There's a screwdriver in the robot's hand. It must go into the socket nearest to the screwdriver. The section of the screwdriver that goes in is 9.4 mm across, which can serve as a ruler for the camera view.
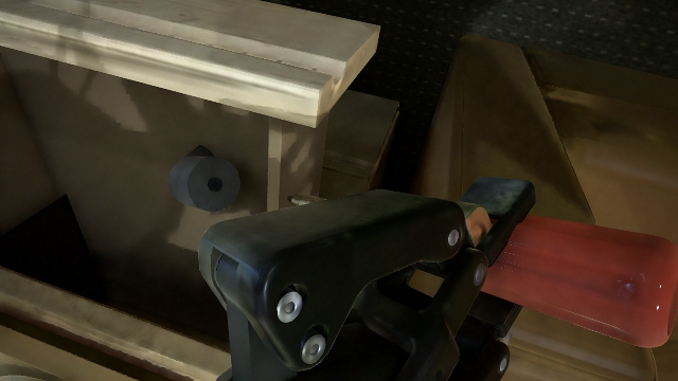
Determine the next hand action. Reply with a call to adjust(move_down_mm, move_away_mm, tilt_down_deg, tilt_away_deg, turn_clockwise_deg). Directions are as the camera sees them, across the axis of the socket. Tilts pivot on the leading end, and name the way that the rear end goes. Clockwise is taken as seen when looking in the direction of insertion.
adjust(-0.8, -5.6, -3, 0, 0)

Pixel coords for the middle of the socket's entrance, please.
[215, 184]

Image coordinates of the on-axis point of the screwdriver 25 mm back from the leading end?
[311, 203]

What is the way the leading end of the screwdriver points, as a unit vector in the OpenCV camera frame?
[-0.66, -0.13, 0.74]

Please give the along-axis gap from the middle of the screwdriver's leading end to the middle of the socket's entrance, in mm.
96.1
